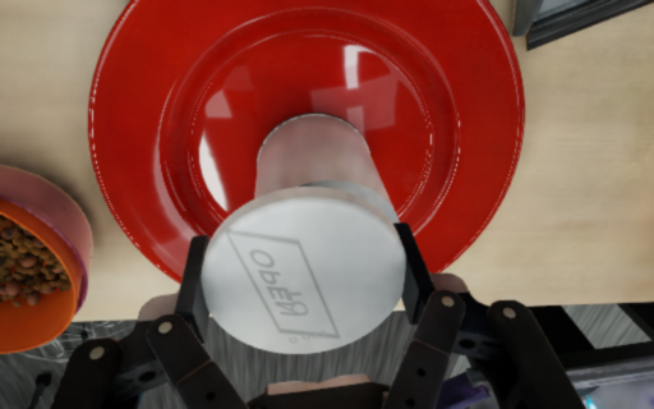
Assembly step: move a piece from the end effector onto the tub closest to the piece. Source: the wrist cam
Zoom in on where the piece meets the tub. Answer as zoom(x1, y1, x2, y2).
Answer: zoom(140, 30, 470, 360)
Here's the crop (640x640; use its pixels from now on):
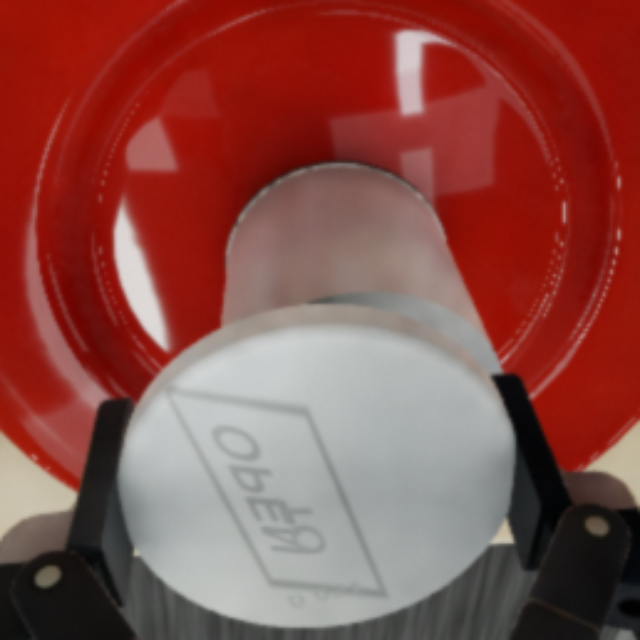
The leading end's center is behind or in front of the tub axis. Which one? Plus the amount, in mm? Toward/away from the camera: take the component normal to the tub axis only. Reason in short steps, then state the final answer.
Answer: Leading end at (321, 470), tub at (361, 419)
Gap along the axis ≈ 29.1 mm
Pushed straight on, it lands at (314, 386)
Its miss has a component of 38.7 px toward the viewer
Scale that way ≈ 3.22 px/mm
Offset = 38.7 / 3.22 = 12.0 mm
=> In front, 12.0 mm
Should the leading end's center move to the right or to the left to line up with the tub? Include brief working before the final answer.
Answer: Leading end at (321, 470), tub at (361, 419)
Gap along the axis ≈ 29.1 mm
Pushed straight on, it lands at (314, 386)
Its miss has a component of 42.9 px to the left
Scale that way ≈ 4.1 px/mm
Offset = 42.9 / 4.1 = 10.5 mm
=> Right
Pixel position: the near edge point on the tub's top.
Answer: (347, 290)
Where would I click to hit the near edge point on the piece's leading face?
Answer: (295, 303)
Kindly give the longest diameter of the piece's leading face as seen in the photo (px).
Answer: 389 px
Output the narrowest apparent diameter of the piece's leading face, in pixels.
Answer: 293 px
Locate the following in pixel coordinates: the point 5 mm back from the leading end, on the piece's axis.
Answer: (323, 486)
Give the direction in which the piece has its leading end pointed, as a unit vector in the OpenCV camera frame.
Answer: [-0.12, -0.52, 0.85]
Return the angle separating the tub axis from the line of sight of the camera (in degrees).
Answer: 40°
